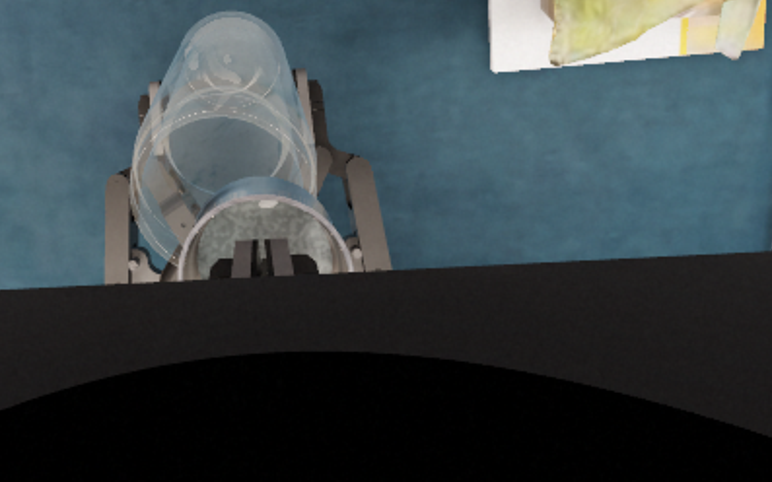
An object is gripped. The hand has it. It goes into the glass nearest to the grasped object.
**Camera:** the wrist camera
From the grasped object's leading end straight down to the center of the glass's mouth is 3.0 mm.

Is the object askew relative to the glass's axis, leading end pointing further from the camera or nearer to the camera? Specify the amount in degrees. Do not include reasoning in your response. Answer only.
6° further
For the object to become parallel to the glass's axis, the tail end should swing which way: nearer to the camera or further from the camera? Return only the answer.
Further
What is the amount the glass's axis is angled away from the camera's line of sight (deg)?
27
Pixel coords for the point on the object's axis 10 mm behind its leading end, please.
(264, 261)
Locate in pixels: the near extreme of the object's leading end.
(264, 175)
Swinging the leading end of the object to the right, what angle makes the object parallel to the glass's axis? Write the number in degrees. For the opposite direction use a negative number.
-1
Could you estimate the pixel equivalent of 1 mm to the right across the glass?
3.1
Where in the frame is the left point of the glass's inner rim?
(139, 193)
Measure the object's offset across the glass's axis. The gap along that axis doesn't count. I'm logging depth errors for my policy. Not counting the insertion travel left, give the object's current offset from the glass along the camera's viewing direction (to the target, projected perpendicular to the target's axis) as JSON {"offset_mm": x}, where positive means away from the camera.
{"offset_mm": 16}
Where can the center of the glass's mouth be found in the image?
(221, 196)
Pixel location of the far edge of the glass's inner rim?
(221, 271)
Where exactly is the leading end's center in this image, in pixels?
(263, 246)
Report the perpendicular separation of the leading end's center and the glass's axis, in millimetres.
21
